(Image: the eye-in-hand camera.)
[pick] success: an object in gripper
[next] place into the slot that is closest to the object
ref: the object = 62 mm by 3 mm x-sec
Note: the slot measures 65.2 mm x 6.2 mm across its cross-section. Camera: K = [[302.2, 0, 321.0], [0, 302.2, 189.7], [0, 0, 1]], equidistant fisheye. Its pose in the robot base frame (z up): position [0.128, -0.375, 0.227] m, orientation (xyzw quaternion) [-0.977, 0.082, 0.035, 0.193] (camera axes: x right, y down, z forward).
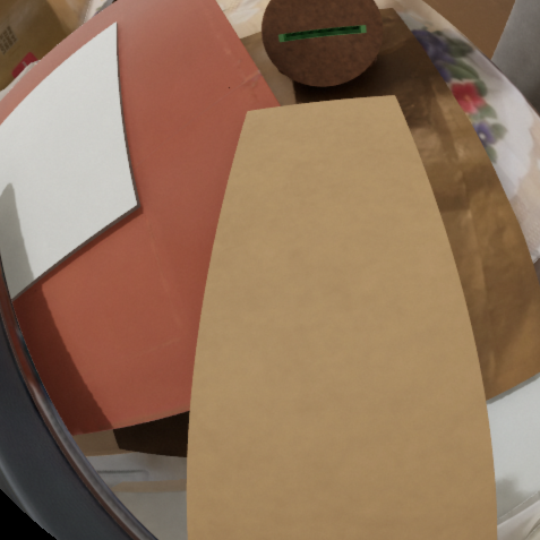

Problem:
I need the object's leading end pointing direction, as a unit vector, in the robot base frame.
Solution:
[0.08, 0.94, -0.34]
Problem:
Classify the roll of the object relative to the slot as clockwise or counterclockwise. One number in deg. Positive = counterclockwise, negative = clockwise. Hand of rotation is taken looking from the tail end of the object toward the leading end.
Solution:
0
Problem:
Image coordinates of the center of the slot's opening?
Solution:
[322, 32]
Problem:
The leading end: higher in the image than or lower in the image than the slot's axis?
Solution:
higher
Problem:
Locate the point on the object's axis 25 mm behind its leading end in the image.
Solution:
[322, 142]
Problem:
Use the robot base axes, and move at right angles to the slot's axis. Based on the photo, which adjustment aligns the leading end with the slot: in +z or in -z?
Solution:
-z
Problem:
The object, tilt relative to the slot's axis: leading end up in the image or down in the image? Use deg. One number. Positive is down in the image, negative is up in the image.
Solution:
-4
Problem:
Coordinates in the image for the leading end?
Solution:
[320, 104]
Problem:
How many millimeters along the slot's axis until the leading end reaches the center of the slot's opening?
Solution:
Unclear from nearly end-on: roughly 123 to 151 mm. A look from the side would settle it.
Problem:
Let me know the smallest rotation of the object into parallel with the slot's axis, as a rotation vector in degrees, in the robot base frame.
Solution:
[-5, 0, -1]
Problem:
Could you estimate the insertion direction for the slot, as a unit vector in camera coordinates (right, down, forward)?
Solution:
[0.01, -0.69, 0.73]
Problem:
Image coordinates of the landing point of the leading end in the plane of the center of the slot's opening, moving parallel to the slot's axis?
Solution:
[322, 27]
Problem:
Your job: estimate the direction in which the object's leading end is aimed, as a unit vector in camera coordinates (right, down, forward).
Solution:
[-0.03, -0.74, 0.67]
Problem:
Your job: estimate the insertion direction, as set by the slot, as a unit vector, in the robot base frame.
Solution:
[0.10, 0.90, -0.41]
